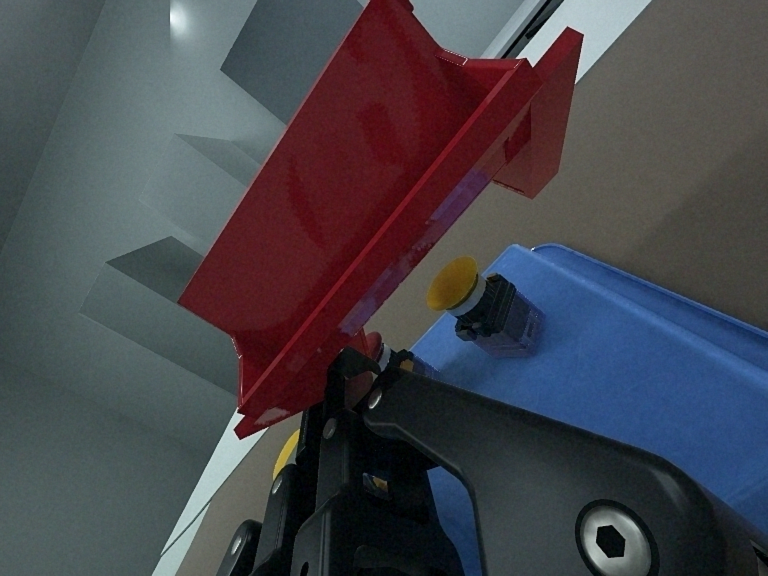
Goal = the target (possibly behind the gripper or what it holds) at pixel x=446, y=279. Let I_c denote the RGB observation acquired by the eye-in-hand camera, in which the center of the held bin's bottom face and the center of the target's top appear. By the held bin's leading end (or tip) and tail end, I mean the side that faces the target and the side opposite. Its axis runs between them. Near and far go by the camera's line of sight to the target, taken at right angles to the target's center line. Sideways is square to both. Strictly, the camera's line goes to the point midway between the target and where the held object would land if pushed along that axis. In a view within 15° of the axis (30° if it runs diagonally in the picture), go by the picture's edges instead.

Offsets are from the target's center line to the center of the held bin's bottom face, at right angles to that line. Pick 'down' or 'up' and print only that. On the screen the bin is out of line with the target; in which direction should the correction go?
down
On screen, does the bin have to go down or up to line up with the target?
Down
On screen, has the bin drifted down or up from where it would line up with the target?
Up
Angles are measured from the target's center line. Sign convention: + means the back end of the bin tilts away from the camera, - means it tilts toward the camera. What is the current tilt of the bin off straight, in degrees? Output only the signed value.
-13
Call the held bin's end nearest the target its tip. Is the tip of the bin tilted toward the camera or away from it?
away
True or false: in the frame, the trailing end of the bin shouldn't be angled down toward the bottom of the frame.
True
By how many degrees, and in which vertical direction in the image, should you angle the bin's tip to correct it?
2° down
